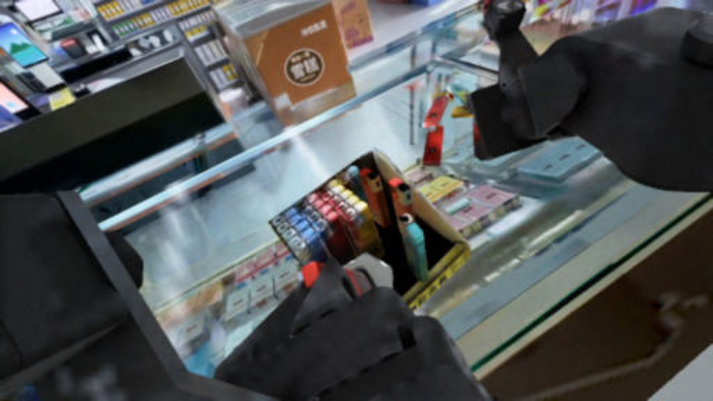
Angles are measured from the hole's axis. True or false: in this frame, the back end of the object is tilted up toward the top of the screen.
True
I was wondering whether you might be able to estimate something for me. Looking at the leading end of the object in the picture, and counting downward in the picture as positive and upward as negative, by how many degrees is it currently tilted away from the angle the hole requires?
+10°
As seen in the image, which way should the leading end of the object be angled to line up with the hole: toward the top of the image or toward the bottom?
top
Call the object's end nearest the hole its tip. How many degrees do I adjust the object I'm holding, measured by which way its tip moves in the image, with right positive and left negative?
-17°
